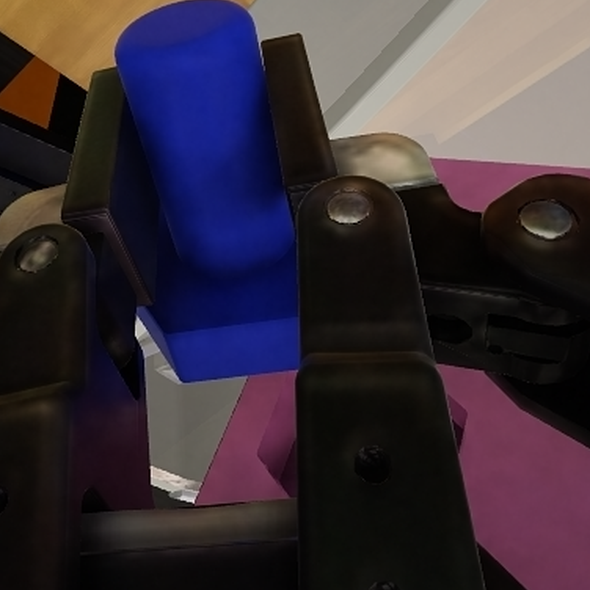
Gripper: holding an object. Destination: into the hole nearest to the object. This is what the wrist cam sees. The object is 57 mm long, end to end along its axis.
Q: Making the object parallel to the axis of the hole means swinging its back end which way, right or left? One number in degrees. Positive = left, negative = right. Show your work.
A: Leading end at [247, 282]
50 mm back along its center line: [189, 60]
If it were straight, that would be at [134, 98]
The difference has a component of 67.9 px right
At about 6.37 px/mm, that's 67.9 / 6.37 = 10.7 mm
Its back end leans asin(10.7 / 50) = 12° that way, so its leading end points left
Answer: 12

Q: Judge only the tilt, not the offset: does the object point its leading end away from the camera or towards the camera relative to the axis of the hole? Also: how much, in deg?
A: Towards, 4°

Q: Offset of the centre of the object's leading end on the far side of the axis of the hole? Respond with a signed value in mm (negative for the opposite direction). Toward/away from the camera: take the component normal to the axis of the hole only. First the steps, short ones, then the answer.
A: Leading end at [247, 282], hole at [357, 434]
Gap along the axis ≈ 58.1 mm
Pushed straight in, it lands at [330, 416]
Its miss has a component of 29.2 px away from the camera
Scale that way ≈ 4.16 px/mm
Offset = 29.2 / 4.16 = 7.0 mm
Answer: 7.0

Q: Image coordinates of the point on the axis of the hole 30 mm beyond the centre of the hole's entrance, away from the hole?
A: [321, 372]

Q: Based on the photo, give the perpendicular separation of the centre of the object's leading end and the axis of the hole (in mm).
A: 7.8 mm
